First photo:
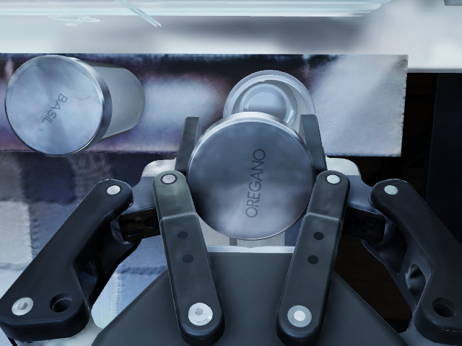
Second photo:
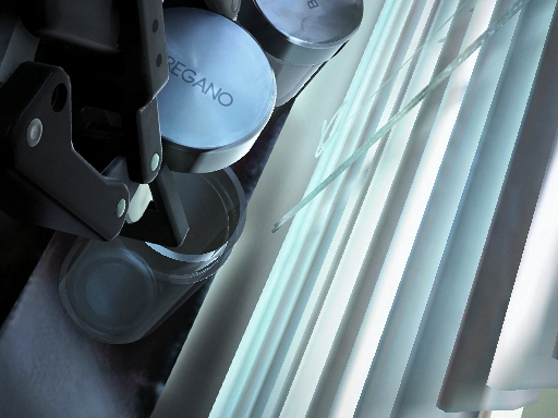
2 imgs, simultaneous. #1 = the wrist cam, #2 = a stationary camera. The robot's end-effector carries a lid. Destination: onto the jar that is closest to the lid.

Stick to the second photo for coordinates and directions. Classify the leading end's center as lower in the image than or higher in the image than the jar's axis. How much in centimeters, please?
Higher, 1.38 cm

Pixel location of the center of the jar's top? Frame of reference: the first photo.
[270, 119]

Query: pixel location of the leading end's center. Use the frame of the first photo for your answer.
[250, 171]

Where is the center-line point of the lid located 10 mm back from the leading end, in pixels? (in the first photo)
[250, 179]

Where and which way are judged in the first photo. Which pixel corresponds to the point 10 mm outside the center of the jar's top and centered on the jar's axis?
[271, 121]

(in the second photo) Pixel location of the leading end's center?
[184, 100]

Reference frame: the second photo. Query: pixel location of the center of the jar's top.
[186, 201]

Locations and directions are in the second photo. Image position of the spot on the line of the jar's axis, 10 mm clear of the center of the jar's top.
[197, 188]

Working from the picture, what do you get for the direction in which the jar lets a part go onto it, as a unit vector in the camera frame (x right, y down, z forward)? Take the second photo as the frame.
[-0.38, 0.37, 0.85]

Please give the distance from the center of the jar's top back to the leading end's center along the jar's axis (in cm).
3.39 cm

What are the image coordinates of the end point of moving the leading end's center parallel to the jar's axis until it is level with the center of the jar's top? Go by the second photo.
[149, 152]

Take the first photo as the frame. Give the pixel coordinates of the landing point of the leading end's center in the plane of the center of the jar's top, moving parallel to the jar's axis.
[250, 156]

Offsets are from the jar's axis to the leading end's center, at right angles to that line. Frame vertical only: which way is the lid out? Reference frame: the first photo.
Toward the bottom

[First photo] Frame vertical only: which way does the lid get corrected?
Toward the top
